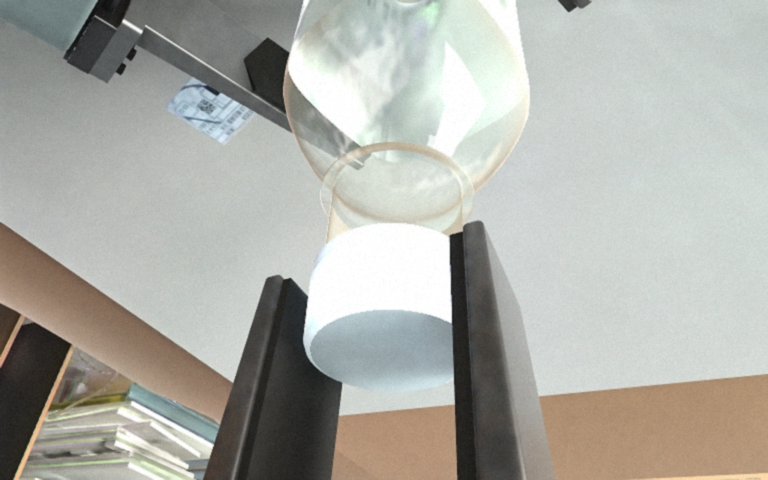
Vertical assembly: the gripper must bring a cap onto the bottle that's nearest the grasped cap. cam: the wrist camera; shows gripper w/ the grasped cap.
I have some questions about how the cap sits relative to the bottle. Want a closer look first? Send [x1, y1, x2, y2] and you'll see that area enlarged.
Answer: [270, 130, 540, 400]
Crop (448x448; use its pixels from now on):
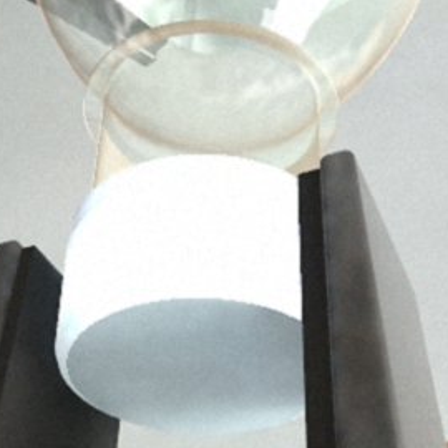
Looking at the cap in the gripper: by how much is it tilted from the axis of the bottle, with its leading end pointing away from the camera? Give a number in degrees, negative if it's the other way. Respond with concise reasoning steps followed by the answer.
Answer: If it were straight, the cap would be seen about 57° from end-on
It's seen about 53° from end-on
Its tail end leans 57 - 53 = 4° toward the camera, so its leading end points away from the camera
So: 4
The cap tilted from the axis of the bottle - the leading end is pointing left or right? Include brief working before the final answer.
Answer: Leading end at [204, 243]
20 mm back along its center line: [201, 370]
If it were straight, that would be at [196, 374]
The difference has a component of 4.5 px right
At about 7.87 px/mm, that's 4.5 / 7.87 = 0.6 mm
Its tail end leans asin(0.6 / 20) = 2° that way, so its leading end points left
So: left
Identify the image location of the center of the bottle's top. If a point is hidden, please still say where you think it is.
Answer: [204, 223]
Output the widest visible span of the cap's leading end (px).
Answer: 267 px
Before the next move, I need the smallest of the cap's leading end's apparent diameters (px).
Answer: 162 px
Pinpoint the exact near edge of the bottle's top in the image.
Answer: [208, 150]
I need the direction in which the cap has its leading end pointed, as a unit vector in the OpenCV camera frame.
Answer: [0.03, -0.76, 0.65]
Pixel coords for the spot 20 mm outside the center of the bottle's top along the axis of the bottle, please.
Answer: [197, 349]
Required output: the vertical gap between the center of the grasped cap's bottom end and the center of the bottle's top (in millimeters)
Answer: 3.5 mm
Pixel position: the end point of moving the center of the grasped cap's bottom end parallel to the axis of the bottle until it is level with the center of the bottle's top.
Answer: [205, 223]
